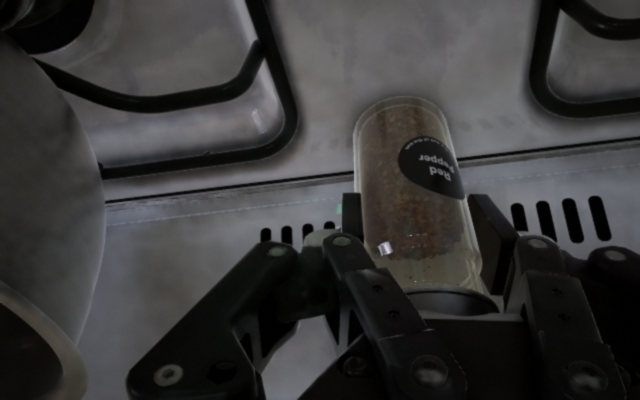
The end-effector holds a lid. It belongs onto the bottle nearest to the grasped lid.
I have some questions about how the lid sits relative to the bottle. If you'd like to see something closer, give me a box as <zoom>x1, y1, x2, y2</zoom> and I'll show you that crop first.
<zoom>330, 190, 540, 400</zoom>
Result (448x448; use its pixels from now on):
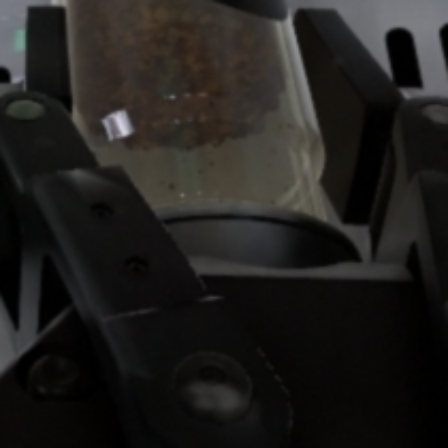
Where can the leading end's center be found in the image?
(203, 276)
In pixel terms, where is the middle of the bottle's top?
(199, 260)
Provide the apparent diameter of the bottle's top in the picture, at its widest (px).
262
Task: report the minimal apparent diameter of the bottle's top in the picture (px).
120
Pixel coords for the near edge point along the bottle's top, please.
(190, 194)
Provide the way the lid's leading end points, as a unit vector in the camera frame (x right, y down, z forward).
[0.04, -0.75, 0.66]
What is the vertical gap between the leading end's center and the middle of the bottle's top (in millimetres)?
2
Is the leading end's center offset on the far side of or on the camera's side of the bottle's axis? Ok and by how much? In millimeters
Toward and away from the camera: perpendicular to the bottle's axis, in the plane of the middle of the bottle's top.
2 mm to the far side
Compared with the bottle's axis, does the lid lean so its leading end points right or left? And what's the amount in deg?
0°
